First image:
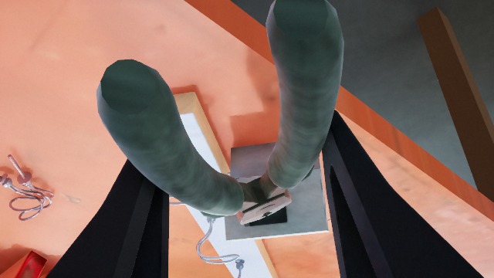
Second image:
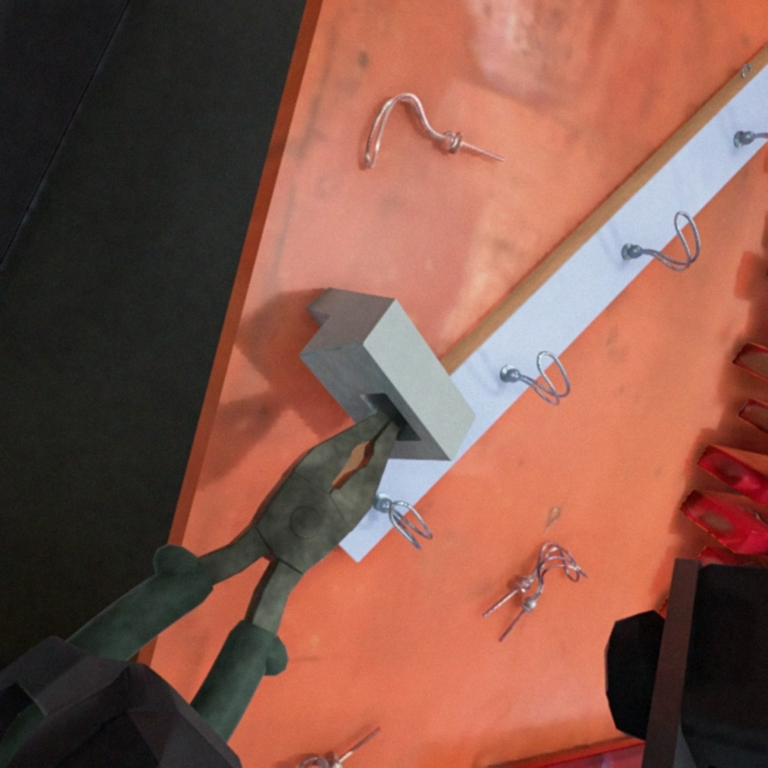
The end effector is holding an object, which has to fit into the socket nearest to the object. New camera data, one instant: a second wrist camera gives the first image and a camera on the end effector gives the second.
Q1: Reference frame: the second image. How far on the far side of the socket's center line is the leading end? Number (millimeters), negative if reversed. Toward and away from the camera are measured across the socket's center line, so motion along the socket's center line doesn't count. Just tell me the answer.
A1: -0.1
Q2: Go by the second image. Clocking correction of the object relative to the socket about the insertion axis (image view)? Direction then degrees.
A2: CW 19 deg
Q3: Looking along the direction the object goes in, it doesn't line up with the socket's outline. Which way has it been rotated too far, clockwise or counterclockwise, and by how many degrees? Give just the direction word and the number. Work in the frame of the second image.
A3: counterclockwise 19
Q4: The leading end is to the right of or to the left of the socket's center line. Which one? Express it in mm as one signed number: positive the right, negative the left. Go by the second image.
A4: -0.4
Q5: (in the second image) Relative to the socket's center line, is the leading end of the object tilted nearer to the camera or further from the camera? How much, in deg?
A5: 1° further
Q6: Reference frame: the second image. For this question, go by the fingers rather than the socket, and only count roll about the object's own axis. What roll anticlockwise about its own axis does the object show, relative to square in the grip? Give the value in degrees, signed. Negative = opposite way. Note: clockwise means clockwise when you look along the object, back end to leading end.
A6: +19
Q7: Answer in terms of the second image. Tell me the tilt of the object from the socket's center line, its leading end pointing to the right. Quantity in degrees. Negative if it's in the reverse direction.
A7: +8
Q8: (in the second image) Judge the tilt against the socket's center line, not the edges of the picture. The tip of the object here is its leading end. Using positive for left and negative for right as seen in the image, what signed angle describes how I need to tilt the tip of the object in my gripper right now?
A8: 8°
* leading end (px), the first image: (264, 212)
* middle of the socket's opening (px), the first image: (264, 212)
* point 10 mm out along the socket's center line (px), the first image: (261, 211)
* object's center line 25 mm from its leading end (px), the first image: (262, 204)
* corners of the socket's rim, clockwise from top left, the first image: (242, 203), (285, 198), (287, 222), (244, 227)
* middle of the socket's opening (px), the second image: (391, 418)
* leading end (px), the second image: (387, 420)
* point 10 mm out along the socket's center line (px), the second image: (376, 441)
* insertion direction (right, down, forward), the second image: [0.47, -0.70, 0.53]
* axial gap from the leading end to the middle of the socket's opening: 1.5 mm
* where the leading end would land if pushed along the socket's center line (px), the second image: (390, 417)
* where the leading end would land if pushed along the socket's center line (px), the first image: (265, 212)
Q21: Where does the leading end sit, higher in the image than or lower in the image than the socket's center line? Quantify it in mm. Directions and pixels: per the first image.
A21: 0.1 mm higher
